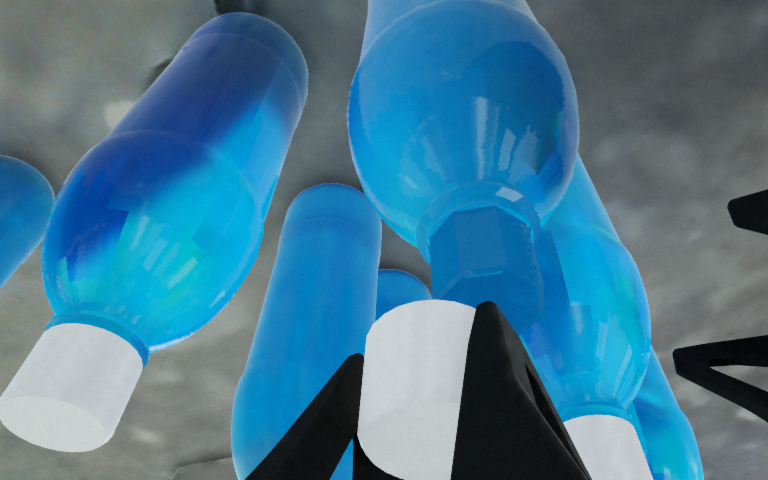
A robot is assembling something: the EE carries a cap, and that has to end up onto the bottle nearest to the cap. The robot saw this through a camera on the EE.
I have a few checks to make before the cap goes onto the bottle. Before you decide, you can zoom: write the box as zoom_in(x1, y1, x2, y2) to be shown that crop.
zoom_in(240, 120, 600, 480)
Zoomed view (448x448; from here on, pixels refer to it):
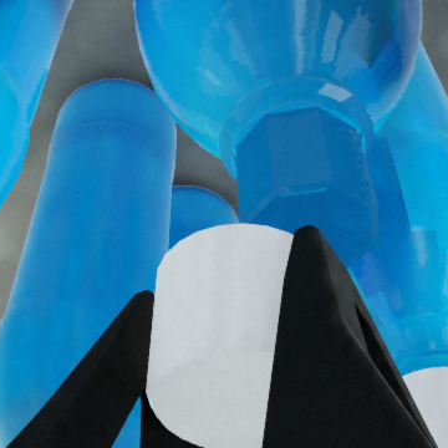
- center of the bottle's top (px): (310, 232)
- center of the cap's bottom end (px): (240, 284)
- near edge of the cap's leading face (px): (231, 223)
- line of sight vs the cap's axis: 49 degrees
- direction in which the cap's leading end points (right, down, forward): [0.04, -0.62, 0.79]
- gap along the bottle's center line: 4.4 mm
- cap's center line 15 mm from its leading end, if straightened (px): (244, 357)
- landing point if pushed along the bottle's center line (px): (239, 265)

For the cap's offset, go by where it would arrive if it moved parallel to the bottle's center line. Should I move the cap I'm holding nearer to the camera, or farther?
I should move it nearer.

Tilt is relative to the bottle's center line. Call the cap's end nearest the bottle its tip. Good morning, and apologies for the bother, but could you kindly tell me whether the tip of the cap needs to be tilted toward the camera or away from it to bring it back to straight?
Toward
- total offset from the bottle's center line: 15.1 mm
